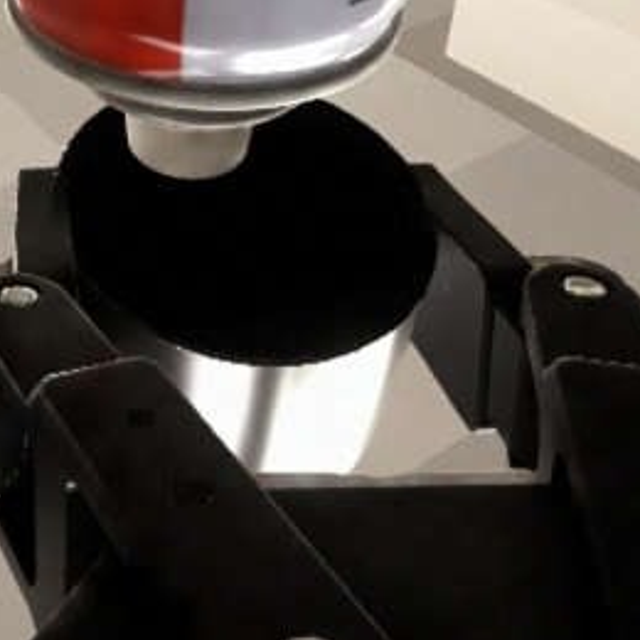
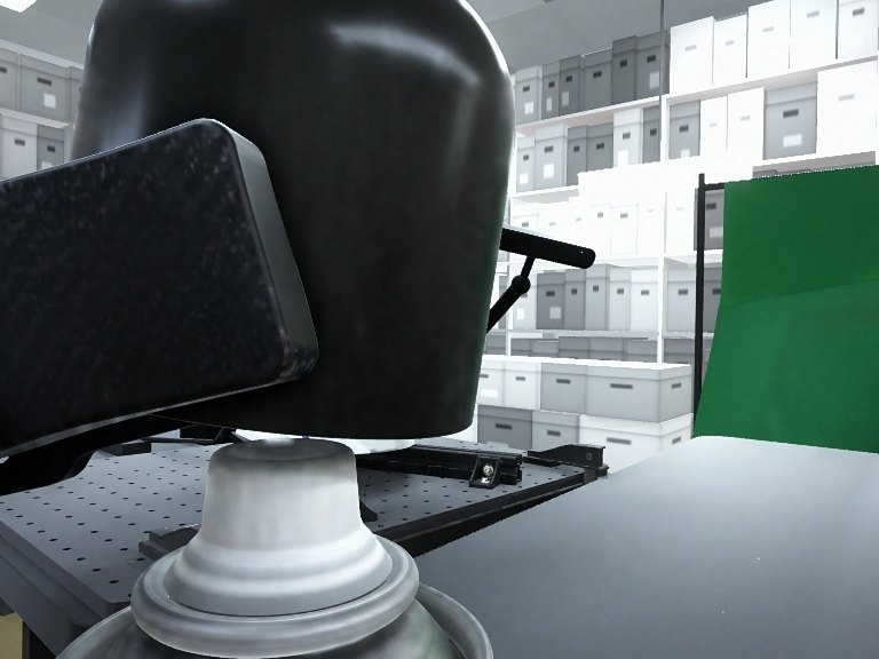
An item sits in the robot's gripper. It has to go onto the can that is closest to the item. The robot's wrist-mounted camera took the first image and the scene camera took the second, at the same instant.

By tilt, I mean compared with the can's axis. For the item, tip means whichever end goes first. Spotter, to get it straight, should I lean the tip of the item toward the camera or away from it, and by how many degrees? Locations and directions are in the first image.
Away from the camera, 8°
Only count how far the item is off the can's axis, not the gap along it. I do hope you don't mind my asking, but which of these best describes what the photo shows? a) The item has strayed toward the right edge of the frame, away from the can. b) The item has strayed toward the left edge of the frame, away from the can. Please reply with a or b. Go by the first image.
a
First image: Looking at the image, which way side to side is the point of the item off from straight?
Right
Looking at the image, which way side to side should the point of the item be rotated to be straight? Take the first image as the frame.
Left
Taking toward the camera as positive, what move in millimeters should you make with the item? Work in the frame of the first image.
-3 mm
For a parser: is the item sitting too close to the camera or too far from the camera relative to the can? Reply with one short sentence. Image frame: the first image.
It is too close to the camera.
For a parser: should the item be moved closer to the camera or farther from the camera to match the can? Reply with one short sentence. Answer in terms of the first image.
It should be moved farther from the camera.
